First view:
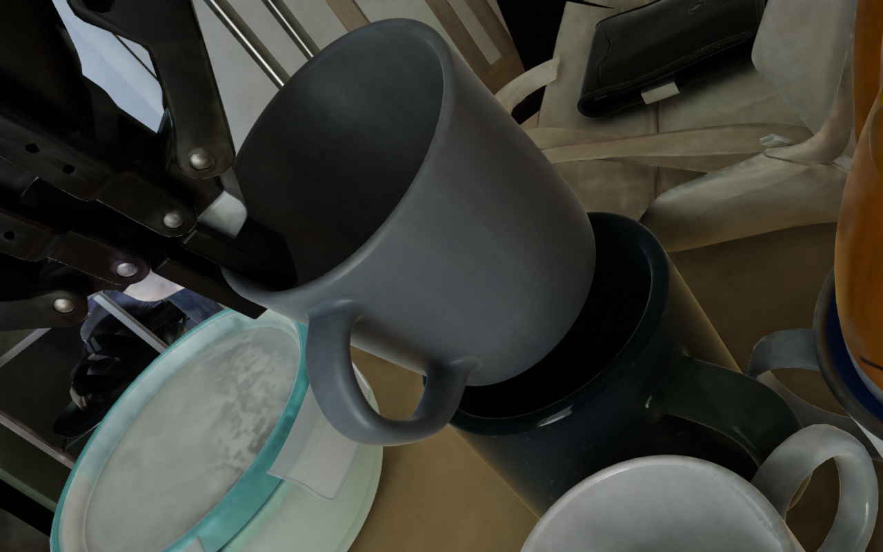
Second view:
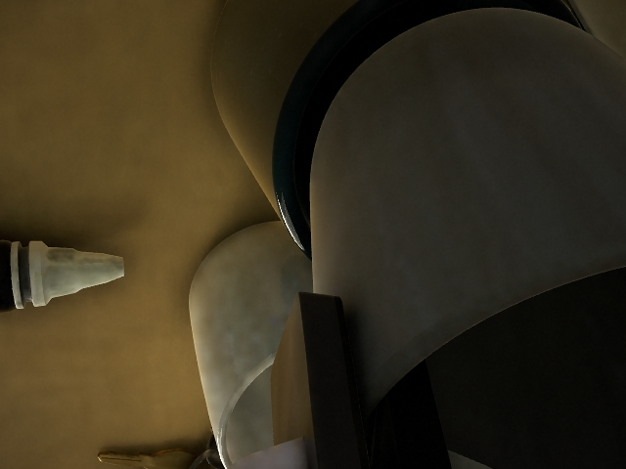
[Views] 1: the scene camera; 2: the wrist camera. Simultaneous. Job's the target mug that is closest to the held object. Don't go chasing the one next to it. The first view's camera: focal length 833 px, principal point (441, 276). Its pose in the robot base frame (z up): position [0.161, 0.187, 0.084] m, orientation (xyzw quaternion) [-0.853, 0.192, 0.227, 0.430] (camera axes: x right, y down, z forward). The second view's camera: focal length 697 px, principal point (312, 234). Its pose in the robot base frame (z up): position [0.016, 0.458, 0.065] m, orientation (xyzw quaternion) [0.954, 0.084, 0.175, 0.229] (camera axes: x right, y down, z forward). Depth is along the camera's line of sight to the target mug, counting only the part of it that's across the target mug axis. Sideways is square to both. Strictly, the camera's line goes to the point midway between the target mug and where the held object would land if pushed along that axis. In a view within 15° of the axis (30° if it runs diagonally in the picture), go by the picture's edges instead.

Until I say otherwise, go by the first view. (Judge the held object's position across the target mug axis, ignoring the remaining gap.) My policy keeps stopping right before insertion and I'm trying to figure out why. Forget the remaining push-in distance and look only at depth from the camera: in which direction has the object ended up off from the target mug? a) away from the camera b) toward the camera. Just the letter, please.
a
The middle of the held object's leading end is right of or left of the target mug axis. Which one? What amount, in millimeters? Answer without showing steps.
3.2 mm left
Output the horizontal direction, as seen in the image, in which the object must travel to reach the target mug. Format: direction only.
right
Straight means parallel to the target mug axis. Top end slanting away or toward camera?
toward
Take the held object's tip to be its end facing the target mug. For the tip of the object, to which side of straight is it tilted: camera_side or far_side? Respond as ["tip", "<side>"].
["tip", "far_side"]
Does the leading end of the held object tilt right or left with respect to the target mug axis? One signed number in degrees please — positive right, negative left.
10
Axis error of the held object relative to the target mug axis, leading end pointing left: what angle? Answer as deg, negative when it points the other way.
-10
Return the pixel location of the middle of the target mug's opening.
(533, 311)
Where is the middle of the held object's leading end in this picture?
(498, 281)
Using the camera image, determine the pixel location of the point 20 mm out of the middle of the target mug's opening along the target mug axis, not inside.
(503, 273)
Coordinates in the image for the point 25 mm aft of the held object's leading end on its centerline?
(453, 248)
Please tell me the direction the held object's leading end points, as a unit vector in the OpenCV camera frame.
[0.62, 0.42, 0.67]
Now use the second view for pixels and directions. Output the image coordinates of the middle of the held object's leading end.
(465, 153)
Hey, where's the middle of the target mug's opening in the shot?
(446, 151)
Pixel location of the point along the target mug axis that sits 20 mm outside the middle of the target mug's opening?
(483, 181)
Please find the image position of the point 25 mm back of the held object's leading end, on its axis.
(495, 216)
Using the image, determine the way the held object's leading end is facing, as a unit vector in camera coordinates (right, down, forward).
[-0.10, -0.64, 0.76]
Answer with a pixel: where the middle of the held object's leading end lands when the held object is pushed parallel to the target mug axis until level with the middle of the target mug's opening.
(438, 133)
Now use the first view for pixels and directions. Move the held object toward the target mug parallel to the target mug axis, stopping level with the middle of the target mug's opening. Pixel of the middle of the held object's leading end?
(520, 309)
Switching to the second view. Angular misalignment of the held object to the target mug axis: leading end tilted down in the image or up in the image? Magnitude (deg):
15° up
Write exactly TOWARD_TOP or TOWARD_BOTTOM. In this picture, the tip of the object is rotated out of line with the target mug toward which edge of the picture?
TOWARD_TOP
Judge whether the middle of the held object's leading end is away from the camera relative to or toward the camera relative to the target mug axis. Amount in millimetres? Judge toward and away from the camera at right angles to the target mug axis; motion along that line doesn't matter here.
5.8 mm toward
